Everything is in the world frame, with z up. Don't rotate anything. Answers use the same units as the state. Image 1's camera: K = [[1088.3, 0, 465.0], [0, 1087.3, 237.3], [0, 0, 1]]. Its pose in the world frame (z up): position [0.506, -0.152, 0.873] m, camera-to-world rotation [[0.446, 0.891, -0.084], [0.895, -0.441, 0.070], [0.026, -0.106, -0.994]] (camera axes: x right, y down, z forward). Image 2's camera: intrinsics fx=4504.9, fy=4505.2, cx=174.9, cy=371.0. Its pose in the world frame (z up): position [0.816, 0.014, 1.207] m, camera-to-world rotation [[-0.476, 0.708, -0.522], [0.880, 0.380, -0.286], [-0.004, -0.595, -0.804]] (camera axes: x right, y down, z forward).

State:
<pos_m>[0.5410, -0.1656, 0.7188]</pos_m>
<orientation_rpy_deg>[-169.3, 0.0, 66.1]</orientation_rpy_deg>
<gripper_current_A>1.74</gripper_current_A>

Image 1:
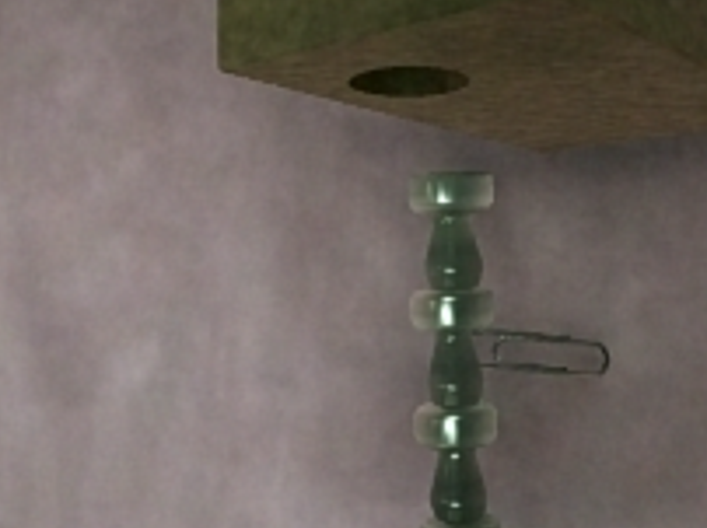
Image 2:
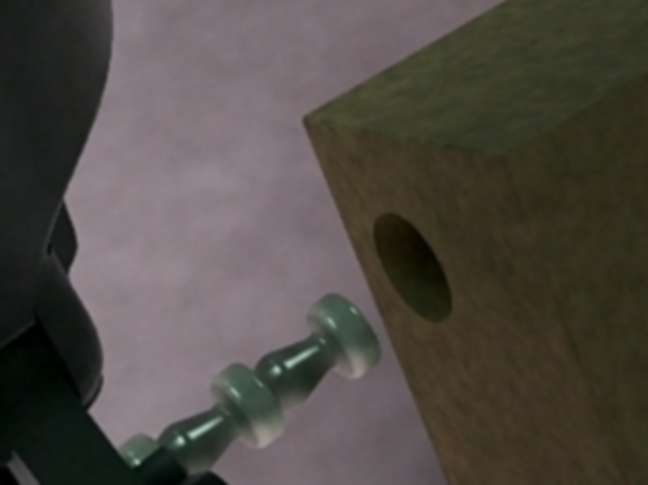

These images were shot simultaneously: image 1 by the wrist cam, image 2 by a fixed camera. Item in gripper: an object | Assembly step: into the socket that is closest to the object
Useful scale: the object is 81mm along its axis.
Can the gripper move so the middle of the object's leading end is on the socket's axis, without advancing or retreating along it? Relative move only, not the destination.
[-0.0024, -0.0050, -0.0038]
